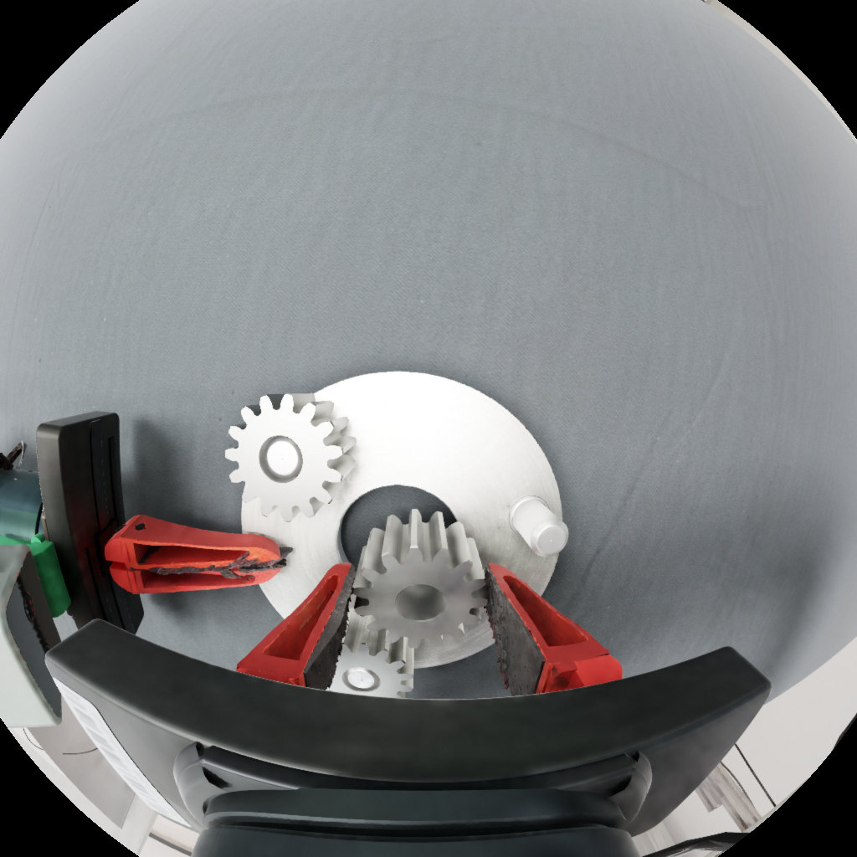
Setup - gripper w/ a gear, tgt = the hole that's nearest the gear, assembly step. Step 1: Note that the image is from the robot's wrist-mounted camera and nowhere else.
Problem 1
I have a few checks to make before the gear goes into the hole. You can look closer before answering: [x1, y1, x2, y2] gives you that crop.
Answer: [260, 360, 530, 630]
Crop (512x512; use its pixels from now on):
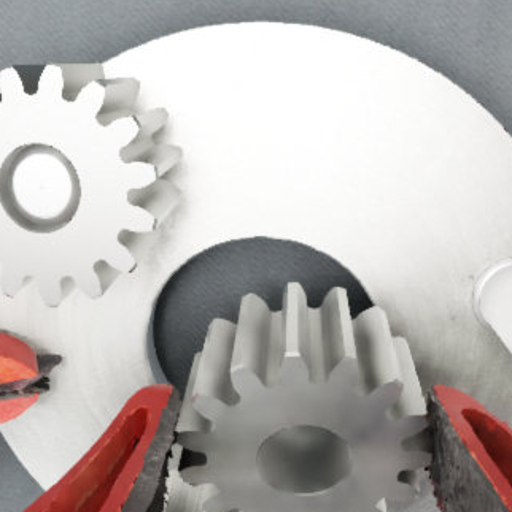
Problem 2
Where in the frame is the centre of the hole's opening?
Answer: (263, 352)
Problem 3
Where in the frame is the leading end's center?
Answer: (302, 378)
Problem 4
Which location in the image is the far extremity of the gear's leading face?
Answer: (298, 461)
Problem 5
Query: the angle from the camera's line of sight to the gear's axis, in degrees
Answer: 33.0
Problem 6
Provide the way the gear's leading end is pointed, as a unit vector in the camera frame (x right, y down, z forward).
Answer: [-0.03, -0.21, 0.98]
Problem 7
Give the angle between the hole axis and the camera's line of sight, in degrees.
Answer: 24.5
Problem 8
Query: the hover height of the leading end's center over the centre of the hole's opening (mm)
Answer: 13
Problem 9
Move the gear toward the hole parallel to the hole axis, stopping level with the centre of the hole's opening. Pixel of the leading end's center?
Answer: (302, 352)
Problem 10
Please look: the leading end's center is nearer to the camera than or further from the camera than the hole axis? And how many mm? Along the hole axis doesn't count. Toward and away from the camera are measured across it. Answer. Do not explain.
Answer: 0 mm
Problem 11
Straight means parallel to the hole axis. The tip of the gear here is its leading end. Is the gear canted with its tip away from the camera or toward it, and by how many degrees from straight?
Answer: Tip toward the camera, 6.4°
